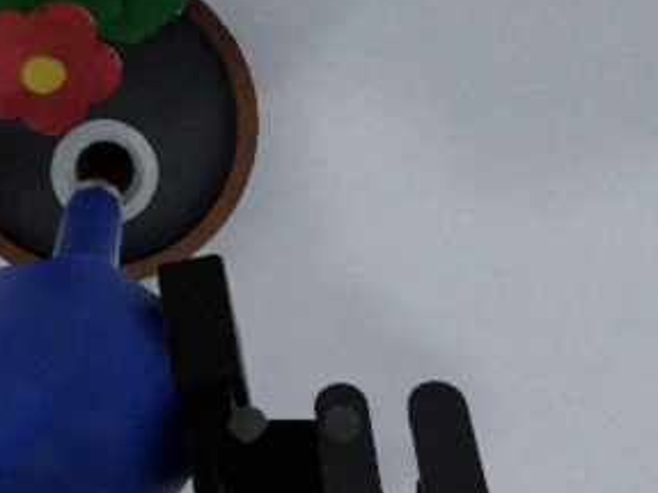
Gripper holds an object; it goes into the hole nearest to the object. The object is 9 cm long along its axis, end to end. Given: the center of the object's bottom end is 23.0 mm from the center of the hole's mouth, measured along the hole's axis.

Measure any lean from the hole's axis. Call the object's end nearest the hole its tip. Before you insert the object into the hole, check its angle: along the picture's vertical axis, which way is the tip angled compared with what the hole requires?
Up

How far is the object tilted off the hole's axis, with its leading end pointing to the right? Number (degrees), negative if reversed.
0

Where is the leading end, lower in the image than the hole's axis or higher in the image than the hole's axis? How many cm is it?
0.0 cm

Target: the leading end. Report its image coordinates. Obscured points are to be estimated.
(95, 200)

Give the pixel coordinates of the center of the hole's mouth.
(104, 172)

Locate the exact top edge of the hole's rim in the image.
(104, 135)

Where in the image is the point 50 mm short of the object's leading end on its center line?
(74, 319)

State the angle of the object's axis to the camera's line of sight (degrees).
20°

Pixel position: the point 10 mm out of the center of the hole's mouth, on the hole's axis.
(101, 184)

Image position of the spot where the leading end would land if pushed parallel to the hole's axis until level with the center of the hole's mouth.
(103, 172)

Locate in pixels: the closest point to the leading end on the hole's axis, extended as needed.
(96, 201)
